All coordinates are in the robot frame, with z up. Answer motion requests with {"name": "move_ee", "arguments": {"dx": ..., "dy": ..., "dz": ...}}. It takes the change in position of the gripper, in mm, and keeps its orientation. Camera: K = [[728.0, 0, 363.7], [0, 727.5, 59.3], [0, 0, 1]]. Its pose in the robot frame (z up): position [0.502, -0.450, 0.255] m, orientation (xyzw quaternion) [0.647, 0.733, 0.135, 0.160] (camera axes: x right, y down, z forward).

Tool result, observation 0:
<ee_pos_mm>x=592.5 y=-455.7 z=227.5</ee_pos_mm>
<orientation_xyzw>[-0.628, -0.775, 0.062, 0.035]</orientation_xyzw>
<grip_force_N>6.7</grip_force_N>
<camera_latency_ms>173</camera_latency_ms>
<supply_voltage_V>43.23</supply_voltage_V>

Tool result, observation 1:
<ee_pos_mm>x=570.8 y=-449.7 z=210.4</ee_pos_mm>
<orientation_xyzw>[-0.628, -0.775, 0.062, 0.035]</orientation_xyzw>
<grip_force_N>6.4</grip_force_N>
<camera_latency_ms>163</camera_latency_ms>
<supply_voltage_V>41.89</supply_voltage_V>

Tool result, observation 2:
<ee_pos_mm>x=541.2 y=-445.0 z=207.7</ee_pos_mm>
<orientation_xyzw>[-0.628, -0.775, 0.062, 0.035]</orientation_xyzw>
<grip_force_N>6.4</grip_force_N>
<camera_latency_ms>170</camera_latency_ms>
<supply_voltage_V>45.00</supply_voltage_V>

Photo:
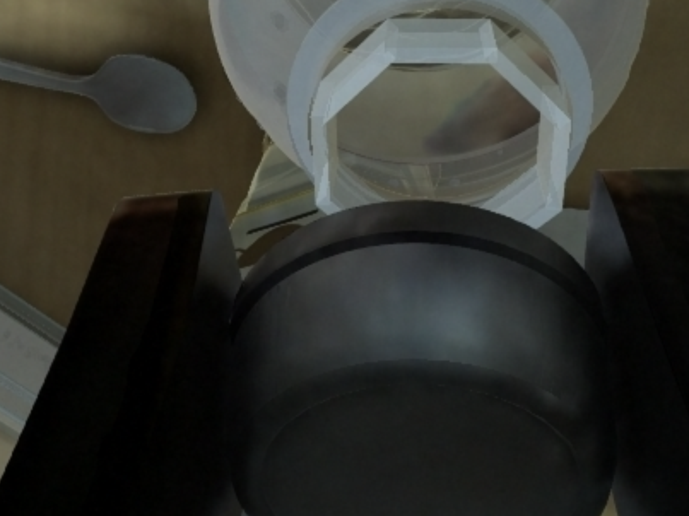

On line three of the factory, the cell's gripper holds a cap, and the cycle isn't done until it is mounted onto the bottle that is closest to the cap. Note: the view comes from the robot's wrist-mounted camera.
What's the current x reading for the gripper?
541.2 mm
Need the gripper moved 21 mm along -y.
{"name": "move_ee", "arguments": {"dx": 0.0, "dy": -21.0, "dz": 0.0}}
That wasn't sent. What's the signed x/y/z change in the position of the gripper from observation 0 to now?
x=-51.3 y=10.7 z=-19.8
